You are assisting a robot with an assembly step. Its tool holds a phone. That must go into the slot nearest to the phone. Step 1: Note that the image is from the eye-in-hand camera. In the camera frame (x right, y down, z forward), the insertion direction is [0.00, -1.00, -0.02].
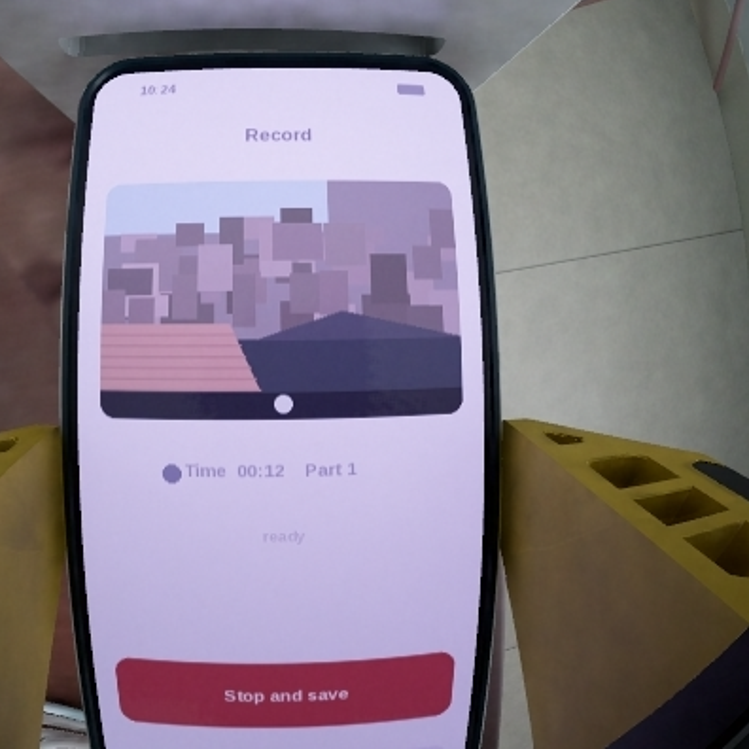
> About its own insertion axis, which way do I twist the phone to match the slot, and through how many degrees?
Clockwise, through 2 degrees.

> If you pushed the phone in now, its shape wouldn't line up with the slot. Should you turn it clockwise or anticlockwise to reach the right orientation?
Turn it clockwise.

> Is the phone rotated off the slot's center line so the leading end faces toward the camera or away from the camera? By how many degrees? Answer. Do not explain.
10 deg away

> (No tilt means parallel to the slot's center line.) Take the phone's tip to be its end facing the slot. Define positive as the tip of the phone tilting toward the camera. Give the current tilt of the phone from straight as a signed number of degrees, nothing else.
-10

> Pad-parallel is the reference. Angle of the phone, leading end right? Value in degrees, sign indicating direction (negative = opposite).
0

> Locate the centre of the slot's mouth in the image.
(251, 39)

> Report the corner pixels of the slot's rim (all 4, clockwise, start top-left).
(54, 38), (449, 38), (433, 57), (70, 58)

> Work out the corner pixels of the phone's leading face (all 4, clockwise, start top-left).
(109, 53), (446, 52), (434, 75), (120, 76)

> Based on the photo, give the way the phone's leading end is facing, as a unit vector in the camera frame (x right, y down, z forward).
[-0.01, -0.99, 0.15]

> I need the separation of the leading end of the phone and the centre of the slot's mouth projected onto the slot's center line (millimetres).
4.4
